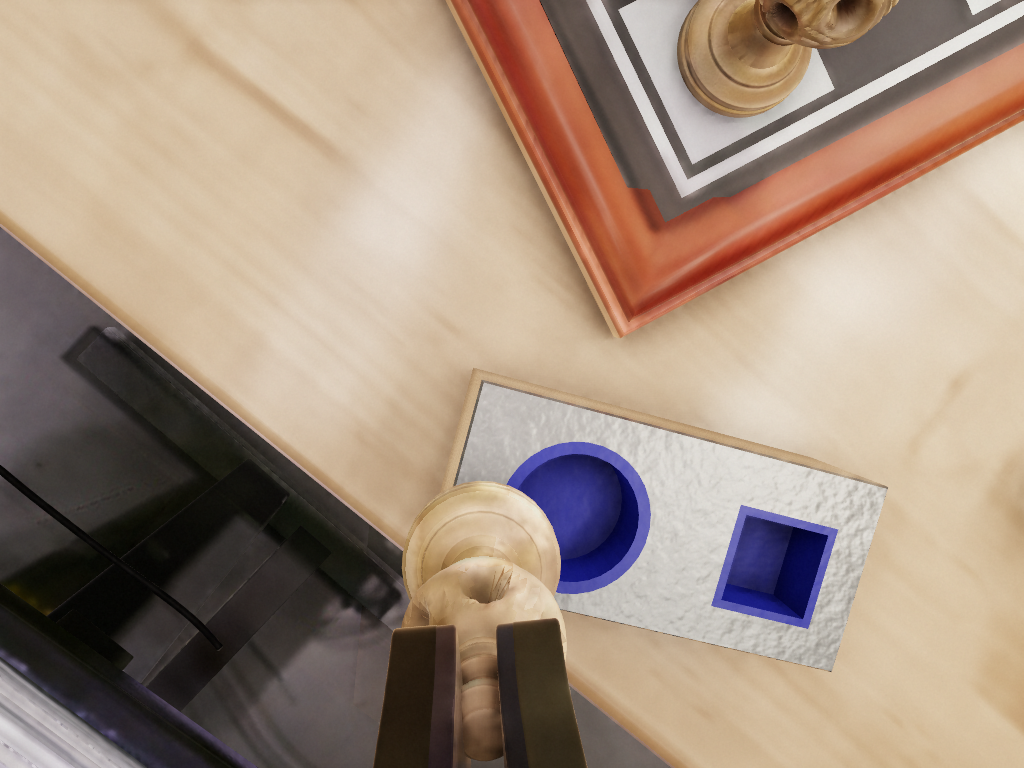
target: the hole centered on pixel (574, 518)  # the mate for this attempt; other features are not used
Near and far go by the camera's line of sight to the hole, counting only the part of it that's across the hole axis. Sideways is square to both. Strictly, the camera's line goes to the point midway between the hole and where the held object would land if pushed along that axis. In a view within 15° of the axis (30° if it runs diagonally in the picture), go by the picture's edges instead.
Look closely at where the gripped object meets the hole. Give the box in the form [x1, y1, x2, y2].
[50, 198, 620, 768]
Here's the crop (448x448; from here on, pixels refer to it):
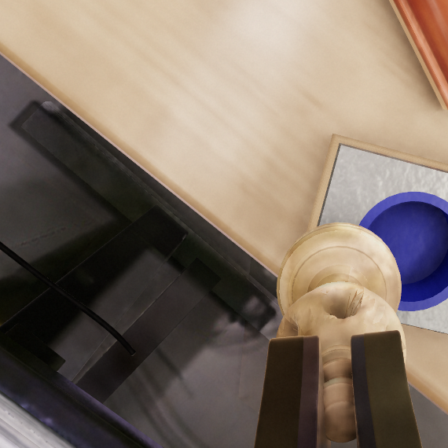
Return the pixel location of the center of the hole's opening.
x=412, y=251
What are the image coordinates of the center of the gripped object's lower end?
x=339, y=281
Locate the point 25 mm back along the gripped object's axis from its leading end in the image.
x=338, y=313
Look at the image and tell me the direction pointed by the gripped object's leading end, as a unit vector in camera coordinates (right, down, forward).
[-0.04, -0.03, 1.00]
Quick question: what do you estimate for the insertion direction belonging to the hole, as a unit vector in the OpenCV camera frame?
[-0.10, -0.09, 0.99]
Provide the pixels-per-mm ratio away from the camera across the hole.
3.4
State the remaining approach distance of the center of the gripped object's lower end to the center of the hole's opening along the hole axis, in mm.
27.1 mm
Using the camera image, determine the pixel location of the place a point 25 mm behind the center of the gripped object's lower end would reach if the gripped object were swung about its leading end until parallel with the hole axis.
x=346, y=321
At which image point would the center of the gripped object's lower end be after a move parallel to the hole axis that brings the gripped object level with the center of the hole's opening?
x=333, y=251
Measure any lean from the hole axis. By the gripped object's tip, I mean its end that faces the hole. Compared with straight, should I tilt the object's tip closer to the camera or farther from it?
Closer to the camera.
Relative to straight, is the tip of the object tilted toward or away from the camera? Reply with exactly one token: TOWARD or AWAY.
AWAY
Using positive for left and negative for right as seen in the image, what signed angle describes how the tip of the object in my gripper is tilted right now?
-2°
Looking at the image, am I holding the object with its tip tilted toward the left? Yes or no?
No
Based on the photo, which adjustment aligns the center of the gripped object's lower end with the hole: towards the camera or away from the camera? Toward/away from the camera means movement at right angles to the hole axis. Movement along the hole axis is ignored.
away
